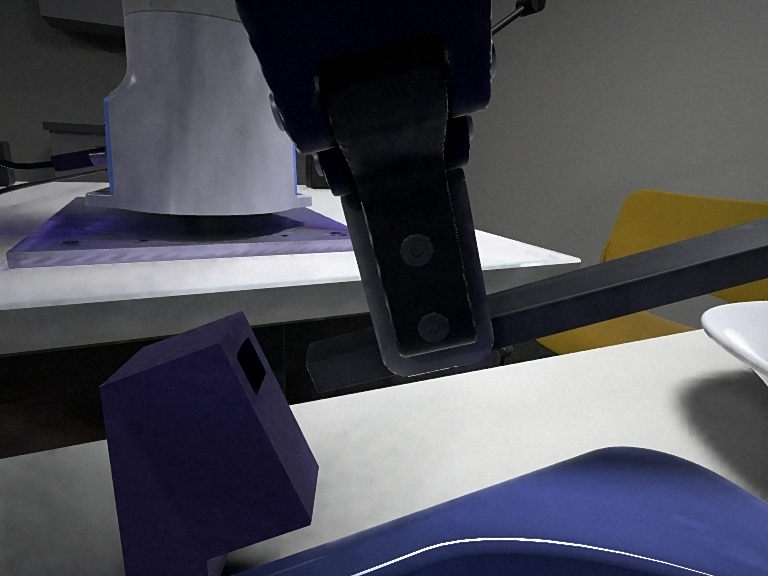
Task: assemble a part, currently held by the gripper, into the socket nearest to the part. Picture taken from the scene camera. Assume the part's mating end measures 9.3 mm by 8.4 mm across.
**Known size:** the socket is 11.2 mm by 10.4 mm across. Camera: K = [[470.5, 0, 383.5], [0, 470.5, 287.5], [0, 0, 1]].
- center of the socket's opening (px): [251, 364]
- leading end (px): [313, 368]
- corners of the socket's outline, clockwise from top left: [247, 334], [266, 372], [256, 396], [235, 355]
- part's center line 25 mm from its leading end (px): [423, 338]
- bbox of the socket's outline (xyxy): [235, 334, 266, 396]
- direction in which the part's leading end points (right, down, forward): [-0.96, 0.27, 0.07]
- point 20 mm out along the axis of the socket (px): [335, 334]
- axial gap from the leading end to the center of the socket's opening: 13 mm
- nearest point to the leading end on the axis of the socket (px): [306, 344]

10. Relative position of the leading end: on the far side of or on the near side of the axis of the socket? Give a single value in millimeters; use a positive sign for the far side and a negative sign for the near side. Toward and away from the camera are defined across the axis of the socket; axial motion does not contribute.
-1

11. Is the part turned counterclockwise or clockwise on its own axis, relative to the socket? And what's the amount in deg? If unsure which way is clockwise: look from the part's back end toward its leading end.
9.1° counterclockwise

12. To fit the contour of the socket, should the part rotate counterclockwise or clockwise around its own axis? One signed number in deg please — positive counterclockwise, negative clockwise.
-9.1

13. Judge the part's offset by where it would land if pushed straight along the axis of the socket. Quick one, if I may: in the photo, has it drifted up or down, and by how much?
Down, 5 mm

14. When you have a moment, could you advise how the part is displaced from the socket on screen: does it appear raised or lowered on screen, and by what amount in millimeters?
Lowered, 5 mm

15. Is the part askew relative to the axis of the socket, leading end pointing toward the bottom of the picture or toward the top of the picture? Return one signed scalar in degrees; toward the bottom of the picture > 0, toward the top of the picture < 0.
-4.6
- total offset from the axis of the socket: 5 mm
